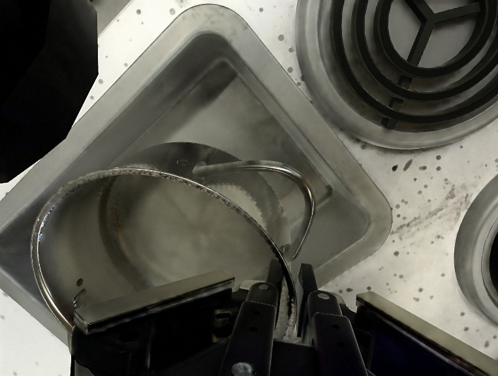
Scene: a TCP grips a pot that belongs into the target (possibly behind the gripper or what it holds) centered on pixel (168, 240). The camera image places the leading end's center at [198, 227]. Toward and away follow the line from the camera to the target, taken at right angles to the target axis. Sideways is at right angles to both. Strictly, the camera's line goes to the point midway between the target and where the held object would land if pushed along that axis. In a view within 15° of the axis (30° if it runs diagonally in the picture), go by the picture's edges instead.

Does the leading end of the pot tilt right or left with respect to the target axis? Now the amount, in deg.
0.8° right

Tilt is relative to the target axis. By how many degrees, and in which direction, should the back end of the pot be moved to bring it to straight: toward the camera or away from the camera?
10.1°, toward the camera

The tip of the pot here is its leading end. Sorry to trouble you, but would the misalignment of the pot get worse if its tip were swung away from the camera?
No

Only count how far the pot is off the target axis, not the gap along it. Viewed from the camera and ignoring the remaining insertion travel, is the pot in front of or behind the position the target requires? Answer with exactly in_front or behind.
in_front

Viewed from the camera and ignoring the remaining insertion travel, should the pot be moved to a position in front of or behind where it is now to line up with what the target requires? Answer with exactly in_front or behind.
behind

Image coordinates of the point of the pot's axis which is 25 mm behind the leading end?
[185, 250]

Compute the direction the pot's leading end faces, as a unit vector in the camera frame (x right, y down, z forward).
[0.16, -0.42, 0.89]

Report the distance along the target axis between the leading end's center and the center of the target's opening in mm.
8.2 mm

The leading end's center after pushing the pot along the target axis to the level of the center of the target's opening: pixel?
[201, 222]

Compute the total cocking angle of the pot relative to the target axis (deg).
10.1
